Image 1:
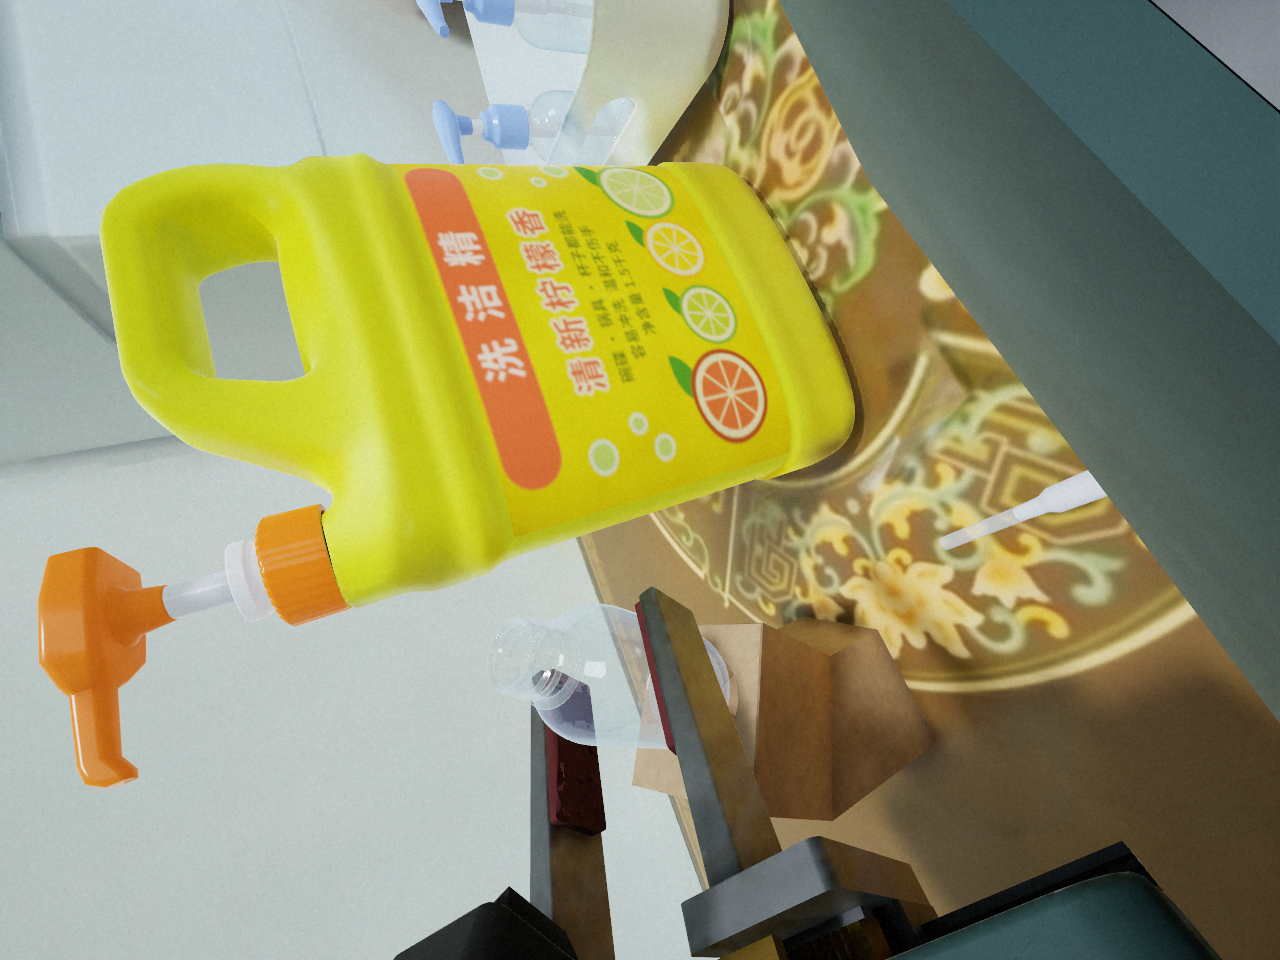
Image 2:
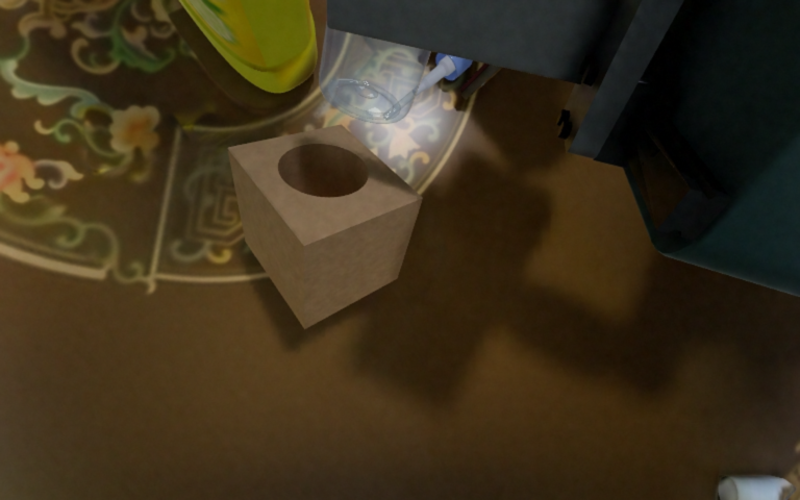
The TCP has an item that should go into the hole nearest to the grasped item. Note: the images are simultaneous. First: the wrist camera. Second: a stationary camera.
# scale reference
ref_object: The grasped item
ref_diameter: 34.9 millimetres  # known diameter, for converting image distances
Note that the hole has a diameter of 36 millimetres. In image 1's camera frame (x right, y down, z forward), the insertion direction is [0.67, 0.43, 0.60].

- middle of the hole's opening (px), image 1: (697, 698)
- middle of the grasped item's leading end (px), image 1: (686, 689)
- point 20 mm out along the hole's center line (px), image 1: (662, 688)
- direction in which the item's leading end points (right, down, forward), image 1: [0.61, 0.39, 0.69]
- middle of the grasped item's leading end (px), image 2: (364, 101)
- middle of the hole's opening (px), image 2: (324, 168)
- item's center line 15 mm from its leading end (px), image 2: (374, 59)
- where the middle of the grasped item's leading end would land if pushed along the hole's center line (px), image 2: (356, 160)
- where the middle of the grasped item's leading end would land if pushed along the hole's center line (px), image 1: (732, 702)

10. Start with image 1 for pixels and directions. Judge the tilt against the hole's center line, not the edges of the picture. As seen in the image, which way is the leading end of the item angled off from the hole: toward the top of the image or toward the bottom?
top

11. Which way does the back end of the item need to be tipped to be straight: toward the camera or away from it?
The back end needs to be tipped away from the camera.

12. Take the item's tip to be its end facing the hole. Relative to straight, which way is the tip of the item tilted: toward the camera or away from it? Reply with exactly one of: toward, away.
away

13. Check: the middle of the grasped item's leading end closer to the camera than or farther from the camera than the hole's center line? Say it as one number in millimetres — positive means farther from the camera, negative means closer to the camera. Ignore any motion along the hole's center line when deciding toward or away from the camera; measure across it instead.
-16

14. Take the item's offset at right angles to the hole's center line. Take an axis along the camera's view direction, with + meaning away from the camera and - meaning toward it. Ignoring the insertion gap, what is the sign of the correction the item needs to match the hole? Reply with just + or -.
+

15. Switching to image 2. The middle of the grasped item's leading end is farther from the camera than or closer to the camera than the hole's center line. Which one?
farther

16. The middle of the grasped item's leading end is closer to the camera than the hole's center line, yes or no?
no
